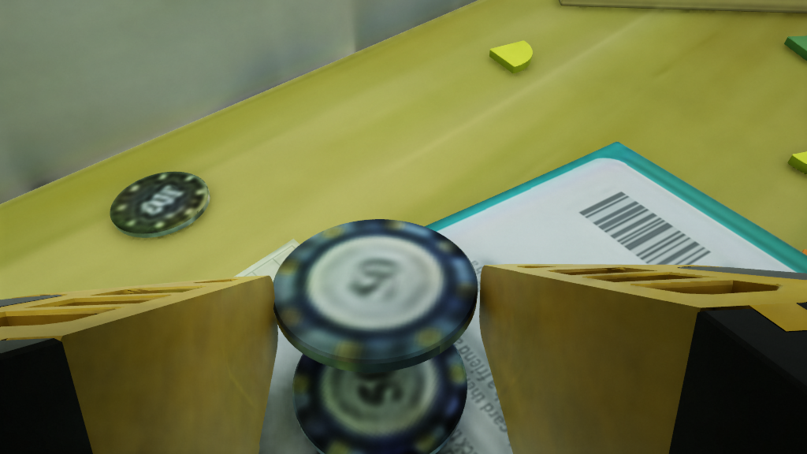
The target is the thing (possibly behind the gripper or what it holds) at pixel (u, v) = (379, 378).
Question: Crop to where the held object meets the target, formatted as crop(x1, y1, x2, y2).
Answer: crop(230, 114, 570, 454)
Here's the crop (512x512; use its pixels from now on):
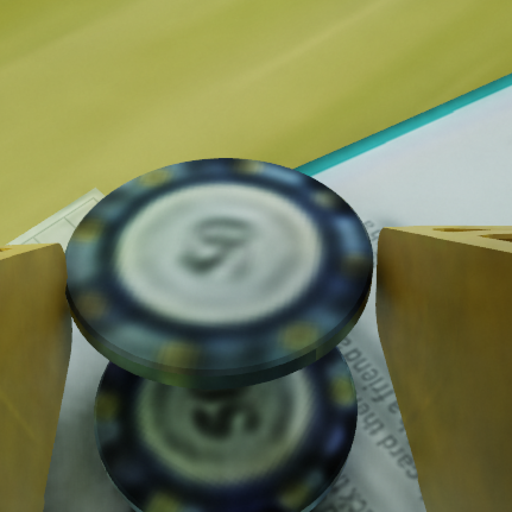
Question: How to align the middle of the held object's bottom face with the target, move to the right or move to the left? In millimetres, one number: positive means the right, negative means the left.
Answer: -0.6
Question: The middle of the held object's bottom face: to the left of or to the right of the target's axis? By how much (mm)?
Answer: right, 0.6 mm
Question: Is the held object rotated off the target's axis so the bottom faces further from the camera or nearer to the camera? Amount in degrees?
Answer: nearer, 7°
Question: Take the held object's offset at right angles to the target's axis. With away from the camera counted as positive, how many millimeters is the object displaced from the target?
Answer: 4.1 mm
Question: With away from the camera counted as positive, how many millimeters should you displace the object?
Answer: -4.1 mm
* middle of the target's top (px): (225, 398)
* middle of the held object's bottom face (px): (219, 266)
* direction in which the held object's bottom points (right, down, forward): [0.01, 0.79, 0.61]
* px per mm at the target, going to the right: 6.6
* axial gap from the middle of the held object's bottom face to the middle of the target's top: 26.5 mm
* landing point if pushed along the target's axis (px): (227, 373)
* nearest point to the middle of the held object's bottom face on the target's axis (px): (217, 291)
